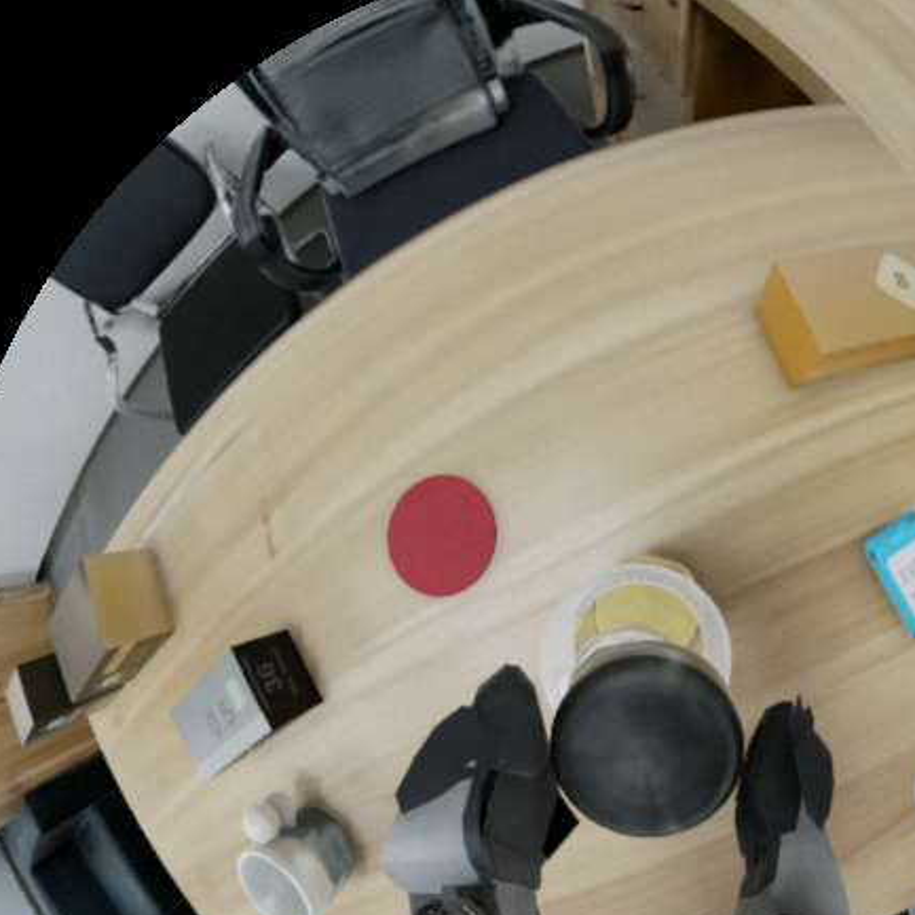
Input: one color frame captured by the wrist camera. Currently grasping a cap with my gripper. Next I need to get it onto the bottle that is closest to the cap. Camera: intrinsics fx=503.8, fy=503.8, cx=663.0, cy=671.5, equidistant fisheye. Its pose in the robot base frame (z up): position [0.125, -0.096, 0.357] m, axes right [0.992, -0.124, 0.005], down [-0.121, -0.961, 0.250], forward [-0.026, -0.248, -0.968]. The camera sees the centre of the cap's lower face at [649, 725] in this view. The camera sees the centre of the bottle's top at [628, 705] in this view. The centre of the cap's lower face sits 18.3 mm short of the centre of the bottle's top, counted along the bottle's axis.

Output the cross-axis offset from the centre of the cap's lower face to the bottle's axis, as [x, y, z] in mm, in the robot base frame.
[-6.1, -0.3, 0.0]

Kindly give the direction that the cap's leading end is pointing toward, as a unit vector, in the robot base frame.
[0.02, 0.01, -1.00]

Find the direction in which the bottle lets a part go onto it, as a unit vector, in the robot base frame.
[0.00, 0.00, -1.00]

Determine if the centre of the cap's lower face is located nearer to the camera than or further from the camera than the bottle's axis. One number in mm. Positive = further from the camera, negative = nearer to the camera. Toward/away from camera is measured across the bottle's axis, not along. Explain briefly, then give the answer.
Leading end at [649, 725], bottle at [628, 705]
Gap along the axis ≈ 18.3 mm
Pushed straight on, it lands at [650, 702]
Its miss has a component of 6.5 px nearer to the camera
Scale that way ≈ 3.5 px/mm
Offset = 6.5 / 3.5 = 1.9 mm
=> -1.9
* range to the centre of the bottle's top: 13.7 cm
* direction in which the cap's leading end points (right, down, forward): [0.01, -0.26, 0.97]
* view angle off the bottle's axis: 19 deg
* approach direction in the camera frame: [0.00, -0.25, 0.97]
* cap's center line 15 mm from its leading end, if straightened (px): [647, 750]
